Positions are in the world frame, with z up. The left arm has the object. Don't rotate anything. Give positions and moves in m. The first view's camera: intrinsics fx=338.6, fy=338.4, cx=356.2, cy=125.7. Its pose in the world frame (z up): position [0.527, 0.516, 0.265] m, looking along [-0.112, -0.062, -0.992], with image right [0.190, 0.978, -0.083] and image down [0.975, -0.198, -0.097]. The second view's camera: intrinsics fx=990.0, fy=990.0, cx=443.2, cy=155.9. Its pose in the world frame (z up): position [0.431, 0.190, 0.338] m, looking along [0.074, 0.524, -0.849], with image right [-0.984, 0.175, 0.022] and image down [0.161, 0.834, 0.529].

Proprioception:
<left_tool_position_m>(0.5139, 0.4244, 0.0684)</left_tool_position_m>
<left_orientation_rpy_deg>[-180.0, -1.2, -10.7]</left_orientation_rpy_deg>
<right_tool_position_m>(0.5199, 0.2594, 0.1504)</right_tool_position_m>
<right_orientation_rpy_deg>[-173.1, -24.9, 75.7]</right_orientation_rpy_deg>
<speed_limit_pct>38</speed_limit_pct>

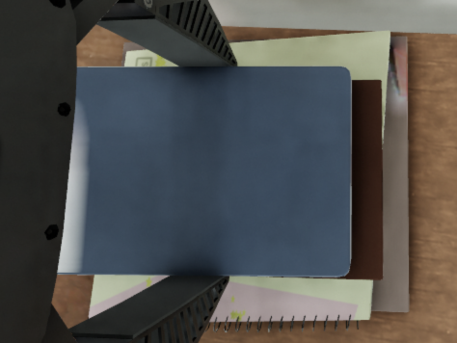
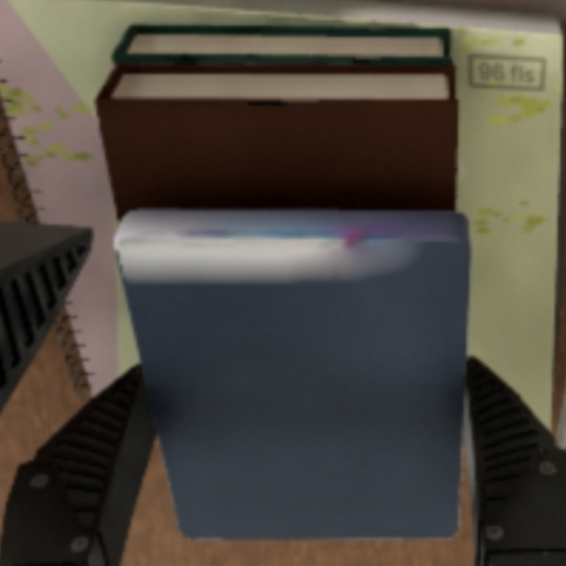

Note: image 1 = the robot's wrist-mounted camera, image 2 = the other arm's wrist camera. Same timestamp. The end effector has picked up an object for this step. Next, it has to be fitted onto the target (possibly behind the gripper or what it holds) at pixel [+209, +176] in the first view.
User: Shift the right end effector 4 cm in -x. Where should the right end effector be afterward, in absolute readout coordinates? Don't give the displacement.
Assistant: (0.4799, 0.2594, 0.1504)

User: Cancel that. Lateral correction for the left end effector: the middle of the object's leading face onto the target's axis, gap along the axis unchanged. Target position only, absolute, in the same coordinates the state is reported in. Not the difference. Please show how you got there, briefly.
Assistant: Now at (0.5139, 0.4244, 0.0684)
Move by (0.0040, -0.0072, 0.0000)
x: 0.5139 + 0.0040 = 0.5179
y: 0.4244 - 0.0072 = 0.4172
z: 0.0684 + 0.0000 = 0.0684
Answer: (0.5179, 0.4172, 0.0684)
